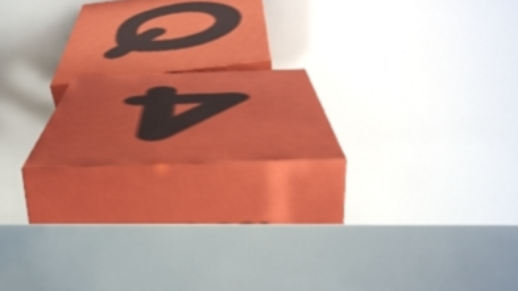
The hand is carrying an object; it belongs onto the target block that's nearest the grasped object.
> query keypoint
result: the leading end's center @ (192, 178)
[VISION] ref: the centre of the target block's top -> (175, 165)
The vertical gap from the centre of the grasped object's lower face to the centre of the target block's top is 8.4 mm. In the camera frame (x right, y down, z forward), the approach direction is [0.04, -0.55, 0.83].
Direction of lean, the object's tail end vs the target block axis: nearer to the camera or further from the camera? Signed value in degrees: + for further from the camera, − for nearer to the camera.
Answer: -10
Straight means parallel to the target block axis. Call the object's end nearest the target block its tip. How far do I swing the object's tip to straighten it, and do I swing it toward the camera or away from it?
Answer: 10°, toward the camera
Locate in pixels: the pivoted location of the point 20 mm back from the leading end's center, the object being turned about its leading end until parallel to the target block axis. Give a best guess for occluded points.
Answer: (190, 234)
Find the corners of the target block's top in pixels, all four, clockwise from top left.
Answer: (47, 85), (271, 57), (289, 236), (95, 255)
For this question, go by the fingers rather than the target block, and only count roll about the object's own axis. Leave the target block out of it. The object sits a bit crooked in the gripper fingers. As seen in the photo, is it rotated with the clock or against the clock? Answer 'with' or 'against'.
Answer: against
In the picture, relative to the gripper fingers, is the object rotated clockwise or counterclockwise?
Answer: It's rotated counterclockwise.
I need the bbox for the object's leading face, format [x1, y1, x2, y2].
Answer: [73, 68, 305, 274]
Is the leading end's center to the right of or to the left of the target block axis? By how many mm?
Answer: Right, 4.2 mm
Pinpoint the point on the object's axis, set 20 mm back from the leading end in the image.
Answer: (191, 219)
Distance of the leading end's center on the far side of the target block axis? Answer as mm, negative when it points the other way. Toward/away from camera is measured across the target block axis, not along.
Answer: -2.5
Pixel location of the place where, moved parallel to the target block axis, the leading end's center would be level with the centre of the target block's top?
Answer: (193, 158)
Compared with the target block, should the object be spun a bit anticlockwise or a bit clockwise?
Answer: anticlockwise
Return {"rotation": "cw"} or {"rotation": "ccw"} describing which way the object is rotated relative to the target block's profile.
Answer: {"rotation": "cw"}
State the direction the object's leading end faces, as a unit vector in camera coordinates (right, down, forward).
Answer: [0.04, -0.39, 0.92]
